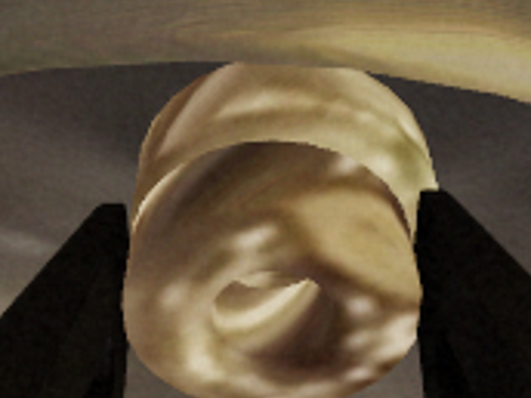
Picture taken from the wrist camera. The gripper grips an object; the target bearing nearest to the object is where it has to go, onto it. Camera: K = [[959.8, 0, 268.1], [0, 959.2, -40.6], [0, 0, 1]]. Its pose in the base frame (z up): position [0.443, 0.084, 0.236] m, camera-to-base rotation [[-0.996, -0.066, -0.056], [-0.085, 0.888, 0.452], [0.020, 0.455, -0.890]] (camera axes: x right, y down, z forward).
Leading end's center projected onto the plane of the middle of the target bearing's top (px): (270, 216)

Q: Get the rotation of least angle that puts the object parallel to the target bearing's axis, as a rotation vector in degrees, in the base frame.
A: [2, 0, 0]
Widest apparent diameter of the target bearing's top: 311 px
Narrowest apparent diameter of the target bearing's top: 237 px

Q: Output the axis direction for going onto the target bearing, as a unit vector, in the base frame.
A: [0.00, 0.00, -1.00]

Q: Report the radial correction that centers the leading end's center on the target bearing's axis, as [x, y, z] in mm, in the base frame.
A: [-2.3, 2.0, 0.0]
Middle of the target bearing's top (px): (286, 229)
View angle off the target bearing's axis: 43°
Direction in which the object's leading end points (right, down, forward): [-0.01, -0.49, 0.87]
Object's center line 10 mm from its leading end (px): (272, 315)
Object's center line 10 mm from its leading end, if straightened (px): (273, 312)

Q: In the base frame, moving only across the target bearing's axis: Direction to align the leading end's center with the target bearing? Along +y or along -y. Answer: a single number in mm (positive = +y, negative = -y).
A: 2
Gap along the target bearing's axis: 6 mm
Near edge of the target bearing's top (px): (281, 100)

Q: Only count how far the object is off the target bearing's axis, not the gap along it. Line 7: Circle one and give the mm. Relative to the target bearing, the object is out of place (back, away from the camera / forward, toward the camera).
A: Forward, toward the camera, 2 mm

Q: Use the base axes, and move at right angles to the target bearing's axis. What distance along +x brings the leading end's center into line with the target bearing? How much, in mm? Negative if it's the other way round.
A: -2
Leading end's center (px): (271, 248)

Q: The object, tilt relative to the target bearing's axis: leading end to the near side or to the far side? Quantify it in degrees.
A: Near side, 2°
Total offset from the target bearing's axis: 3 mm
